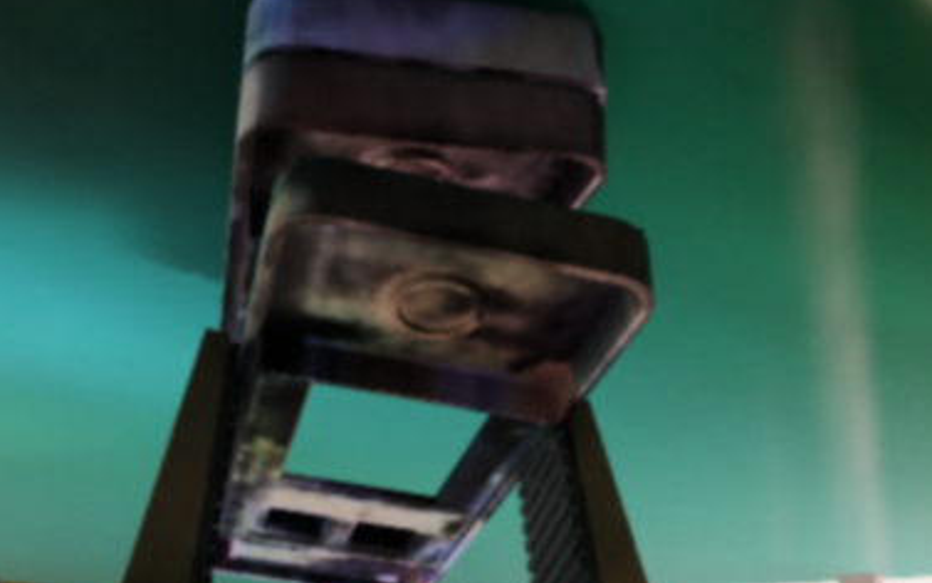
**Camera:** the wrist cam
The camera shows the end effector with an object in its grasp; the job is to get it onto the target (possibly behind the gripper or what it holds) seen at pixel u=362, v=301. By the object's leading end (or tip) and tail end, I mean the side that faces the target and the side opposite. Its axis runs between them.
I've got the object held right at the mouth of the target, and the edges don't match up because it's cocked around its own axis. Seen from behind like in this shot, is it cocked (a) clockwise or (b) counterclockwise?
a
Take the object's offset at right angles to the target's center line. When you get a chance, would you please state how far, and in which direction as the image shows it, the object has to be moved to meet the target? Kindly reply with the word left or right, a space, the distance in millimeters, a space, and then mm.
left 2.8 mm
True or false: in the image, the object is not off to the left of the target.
True
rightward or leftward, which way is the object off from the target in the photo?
rightward
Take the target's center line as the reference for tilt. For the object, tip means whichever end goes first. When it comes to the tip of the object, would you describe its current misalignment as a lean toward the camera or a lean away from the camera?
Away
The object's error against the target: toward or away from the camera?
Toward
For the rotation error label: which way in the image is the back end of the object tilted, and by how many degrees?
Left, 3°
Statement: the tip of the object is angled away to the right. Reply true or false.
true
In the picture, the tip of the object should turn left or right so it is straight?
left
